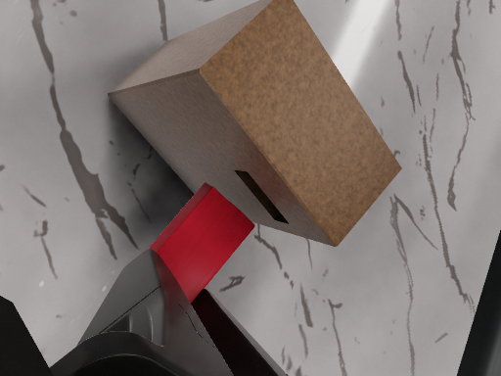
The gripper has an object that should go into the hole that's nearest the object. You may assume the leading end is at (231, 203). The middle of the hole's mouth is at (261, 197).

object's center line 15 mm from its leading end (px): (198, 242)

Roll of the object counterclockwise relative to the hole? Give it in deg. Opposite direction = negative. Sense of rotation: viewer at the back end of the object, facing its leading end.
-4
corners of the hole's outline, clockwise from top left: (233, 169), (247, 171), (289, 224), (274, 220)

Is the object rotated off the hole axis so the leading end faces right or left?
left
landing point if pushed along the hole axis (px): (245, 188)

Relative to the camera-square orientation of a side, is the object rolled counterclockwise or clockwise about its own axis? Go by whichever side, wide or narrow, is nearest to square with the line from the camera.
clockwise
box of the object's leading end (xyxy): [204, 180, 256, 225]
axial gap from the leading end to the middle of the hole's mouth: 6.5 mm

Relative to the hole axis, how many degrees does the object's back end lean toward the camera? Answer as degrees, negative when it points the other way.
-10

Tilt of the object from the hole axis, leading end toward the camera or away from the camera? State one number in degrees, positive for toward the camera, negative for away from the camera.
+10
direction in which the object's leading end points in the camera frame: [0.63, -0.76, 0.12]
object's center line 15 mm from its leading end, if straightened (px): (196, 239)

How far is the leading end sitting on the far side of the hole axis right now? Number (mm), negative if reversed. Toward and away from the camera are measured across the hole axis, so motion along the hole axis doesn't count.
+4.7

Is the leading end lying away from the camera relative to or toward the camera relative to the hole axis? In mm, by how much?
away, 4.7 mm
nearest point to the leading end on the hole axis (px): (247, 212)
